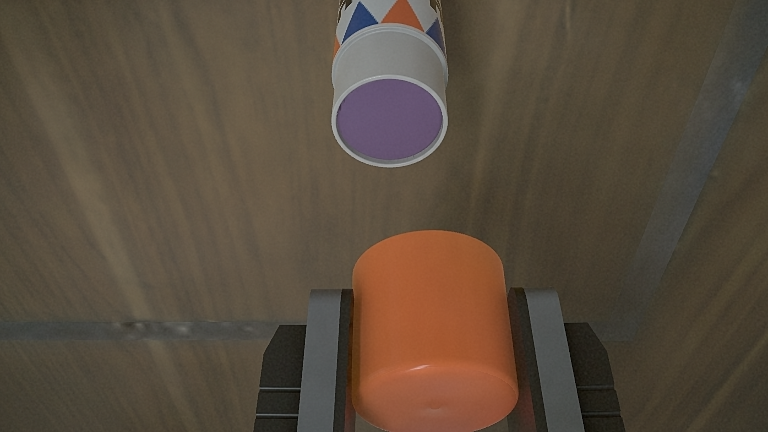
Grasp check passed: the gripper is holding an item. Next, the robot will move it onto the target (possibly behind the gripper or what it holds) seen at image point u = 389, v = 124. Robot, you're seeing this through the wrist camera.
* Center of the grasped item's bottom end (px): (427, 276)
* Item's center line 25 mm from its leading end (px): (435, 408)
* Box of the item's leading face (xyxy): [352, 229, 502, 316]
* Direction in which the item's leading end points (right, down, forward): [-0.01, -0.76, 0.65]
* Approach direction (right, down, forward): [0.01, -0.72, 0.69]
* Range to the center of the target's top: 14.0 cm

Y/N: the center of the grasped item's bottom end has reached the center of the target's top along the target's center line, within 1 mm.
No
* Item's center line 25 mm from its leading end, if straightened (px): (433, 403)
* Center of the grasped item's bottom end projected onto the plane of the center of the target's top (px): (421, 147)

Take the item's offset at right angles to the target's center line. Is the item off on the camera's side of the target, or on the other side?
the other side

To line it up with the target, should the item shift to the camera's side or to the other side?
the camera's side

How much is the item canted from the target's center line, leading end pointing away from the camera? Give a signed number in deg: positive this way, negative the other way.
-4

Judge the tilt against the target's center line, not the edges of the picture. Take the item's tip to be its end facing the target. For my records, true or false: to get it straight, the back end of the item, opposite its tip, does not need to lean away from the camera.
True
